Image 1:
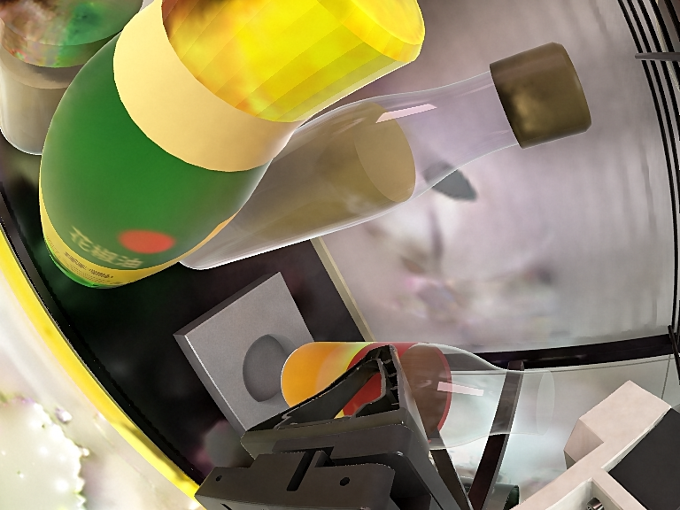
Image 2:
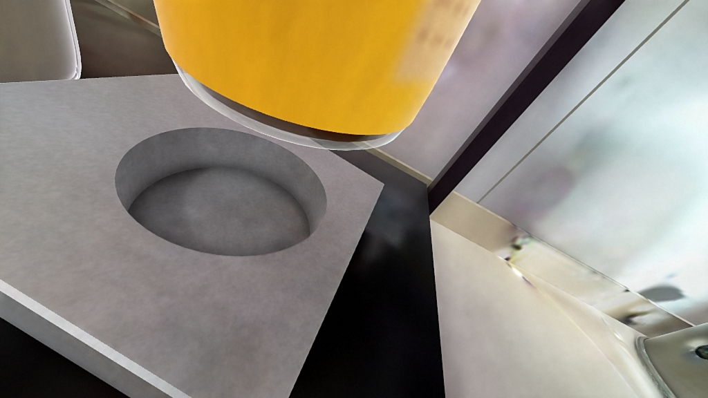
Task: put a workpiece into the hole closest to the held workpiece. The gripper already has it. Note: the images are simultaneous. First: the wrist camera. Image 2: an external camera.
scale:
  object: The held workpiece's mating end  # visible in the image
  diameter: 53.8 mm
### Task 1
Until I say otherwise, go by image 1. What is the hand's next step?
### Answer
Tilt the workpiece's rear end 8° to the far side, pivoting on its leading end. Shift the workpiece 0.0032 m toward the top of the picture and 0.0089 m to the near side. Then slide it straight in.
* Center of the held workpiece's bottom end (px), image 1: (311, 379)
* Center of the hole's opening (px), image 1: (274, 369)
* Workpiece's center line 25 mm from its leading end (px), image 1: (333, 383)
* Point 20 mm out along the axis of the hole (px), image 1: (291, 372)
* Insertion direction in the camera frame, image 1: [-0.74, 0.16, 0.66]
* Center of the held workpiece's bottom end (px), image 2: (305, 91)
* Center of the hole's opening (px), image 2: (242, 178)
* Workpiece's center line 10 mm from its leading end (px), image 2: (313, 46)
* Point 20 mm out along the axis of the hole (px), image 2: (254, 120)
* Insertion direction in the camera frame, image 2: [-0.43, 0.71, 0.56]
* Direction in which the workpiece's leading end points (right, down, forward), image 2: [-0.32, 0.68, 0.66]
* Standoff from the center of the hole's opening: 0.0319 m
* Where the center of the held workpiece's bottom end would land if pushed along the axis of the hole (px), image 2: (273, 187)
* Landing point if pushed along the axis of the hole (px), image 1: (282, 375)
